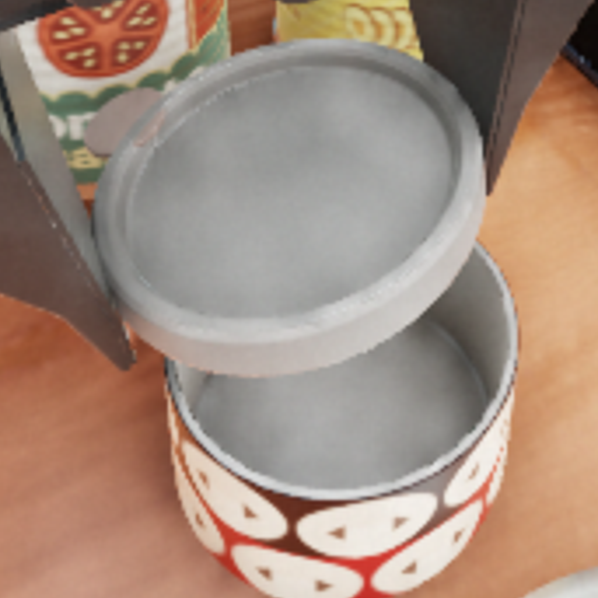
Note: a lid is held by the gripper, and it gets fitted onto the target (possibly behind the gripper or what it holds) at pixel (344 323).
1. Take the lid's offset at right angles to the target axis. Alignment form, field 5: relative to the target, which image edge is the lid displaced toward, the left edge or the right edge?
Left edge
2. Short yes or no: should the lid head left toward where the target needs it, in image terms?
No
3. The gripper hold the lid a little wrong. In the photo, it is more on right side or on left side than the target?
Left side
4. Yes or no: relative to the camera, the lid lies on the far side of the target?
Yes
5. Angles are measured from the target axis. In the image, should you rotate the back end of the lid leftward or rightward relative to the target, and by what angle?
Rightward, 9.2°
